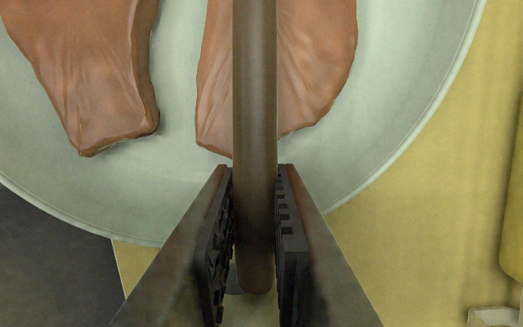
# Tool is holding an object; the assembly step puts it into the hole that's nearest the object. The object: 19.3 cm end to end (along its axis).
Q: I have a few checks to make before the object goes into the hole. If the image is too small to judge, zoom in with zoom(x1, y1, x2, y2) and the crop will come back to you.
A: zoom(160, 117, 370, 327)
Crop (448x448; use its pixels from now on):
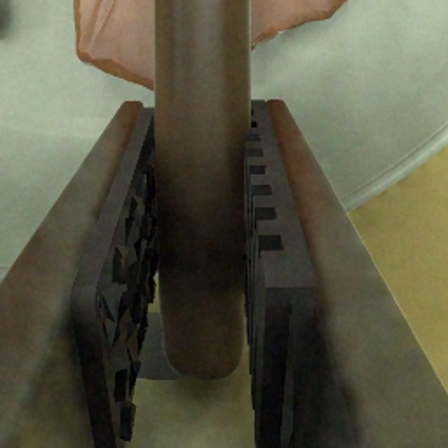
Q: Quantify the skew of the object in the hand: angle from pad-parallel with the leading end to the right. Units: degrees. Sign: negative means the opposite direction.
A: -1
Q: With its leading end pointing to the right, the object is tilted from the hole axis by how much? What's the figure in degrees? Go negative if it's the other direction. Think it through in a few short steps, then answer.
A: Leading end at [203, 361]
50 mm back along its center line: [202, 64]
If it were straight, that would be at [208, 60]
The difference has a component of 7.8 px to the left
At about 7.18 px/mm, that's 7.8 / 7.18 = 1.1 mm
Its tail end leans asin(1.1 / 50) = 1° that way, so its leading end points to the right
=> +1
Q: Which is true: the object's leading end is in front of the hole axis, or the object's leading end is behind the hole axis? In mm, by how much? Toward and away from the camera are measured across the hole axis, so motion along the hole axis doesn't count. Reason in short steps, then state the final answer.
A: Leading end at [203, 361], hole at [157, 343]
Gap along the axis ≈ 0.5 mm
Pushed straight in, it lands at [203, 364]
Its miss has a component of 23.8 px toward the viewer
Scale that way ≈ 4.51 px/mm
Offset = 23.8 / 4.51 = 5.3 mm
=> 5.3 mm in front
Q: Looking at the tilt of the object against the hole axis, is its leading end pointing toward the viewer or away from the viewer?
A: away
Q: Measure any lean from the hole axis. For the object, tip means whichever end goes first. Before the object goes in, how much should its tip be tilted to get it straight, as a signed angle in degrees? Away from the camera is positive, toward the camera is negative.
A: -4°
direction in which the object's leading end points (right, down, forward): [0.00, 0.96, 0.26]
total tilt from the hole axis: 5 deg
